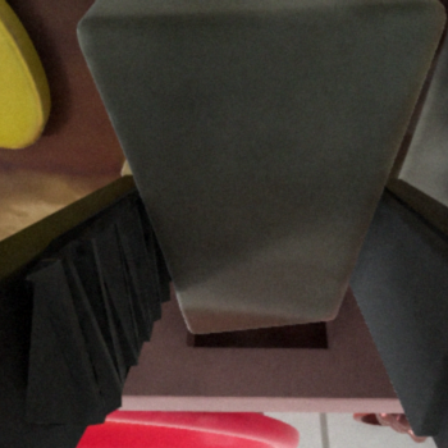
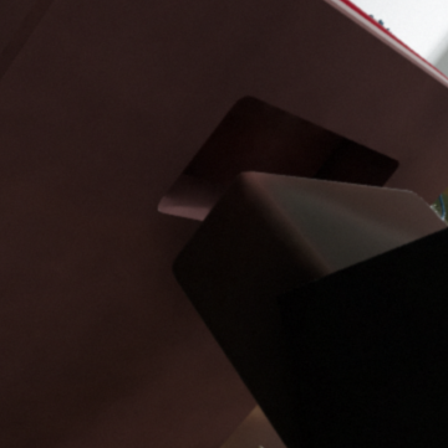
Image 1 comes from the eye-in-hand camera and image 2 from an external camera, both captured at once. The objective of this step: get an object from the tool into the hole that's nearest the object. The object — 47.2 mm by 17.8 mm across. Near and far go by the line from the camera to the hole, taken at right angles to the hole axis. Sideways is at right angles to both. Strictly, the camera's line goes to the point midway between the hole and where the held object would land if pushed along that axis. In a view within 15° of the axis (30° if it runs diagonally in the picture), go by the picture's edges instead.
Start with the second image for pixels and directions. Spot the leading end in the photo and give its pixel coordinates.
x=303, y=220

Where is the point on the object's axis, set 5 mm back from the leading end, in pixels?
x=323, y=244

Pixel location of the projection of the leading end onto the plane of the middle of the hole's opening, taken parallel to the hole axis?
x=283, y=199

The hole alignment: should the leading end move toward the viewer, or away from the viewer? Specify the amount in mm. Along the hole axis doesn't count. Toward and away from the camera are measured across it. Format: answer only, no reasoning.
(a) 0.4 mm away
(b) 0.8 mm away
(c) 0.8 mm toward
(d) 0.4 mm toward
c

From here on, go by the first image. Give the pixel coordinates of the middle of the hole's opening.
x=260, y=320

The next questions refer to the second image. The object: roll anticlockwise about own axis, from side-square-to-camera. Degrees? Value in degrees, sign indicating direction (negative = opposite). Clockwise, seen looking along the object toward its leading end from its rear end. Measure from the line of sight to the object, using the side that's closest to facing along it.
25

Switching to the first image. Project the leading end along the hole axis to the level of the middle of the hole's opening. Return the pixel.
x=260, y=311

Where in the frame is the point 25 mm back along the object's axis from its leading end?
x=260, y=258

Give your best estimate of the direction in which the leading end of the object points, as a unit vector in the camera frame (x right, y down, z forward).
[-0.02, 0.63, 0.78]

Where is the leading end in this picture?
x=260, y=305

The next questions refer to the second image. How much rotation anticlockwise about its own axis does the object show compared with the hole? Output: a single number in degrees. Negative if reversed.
7

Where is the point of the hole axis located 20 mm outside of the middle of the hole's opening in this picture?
x=385, y=276

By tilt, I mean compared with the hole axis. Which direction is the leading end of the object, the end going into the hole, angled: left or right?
right

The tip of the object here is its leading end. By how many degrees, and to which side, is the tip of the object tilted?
3° to the right

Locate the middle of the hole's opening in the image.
x=295, y=183

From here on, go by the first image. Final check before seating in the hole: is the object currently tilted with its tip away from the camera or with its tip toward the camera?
It is tilted with its tip 3° toward the camera.

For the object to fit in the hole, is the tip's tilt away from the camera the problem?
No
